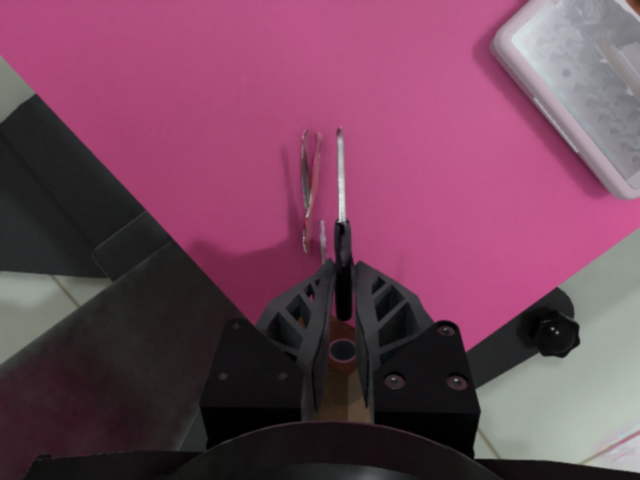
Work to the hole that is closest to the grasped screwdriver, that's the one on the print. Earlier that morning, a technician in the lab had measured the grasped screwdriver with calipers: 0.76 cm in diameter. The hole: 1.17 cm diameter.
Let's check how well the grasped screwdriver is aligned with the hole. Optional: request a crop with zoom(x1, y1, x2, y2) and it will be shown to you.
zoom(260, 240, 400, 380)
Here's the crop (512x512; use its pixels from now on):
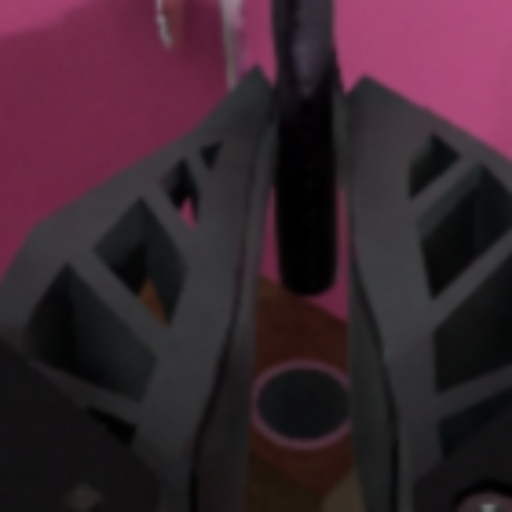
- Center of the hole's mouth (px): (303,403)
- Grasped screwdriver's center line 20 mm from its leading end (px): (304,141)
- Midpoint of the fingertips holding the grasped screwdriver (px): (305,64)
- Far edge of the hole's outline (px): (303,367)
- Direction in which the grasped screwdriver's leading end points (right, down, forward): [0.05, 0.85, 0.52]
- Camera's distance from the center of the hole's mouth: 23.6 cm
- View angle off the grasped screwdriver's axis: 50°
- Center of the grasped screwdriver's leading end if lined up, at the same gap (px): (302,270)
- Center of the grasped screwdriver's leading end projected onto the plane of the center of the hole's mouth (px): (309,413)
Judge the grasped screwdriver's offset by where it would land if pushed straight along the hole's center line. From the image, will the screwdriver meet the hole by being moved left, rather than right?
Yes
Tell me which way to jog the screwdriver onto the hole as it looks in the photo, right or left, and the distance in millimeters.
Left, 1 millimeter
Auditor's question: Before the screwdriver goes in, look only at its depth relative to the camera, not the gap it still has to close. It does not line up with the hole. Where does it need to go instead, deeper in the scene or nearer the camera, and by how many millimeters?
Deeper in the scene, 2 mm
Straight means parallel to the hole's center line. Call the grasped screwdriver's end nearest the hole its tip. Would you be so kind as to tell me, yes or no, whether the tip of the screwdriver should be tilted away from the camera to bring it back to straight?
Yes
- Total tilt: 5°
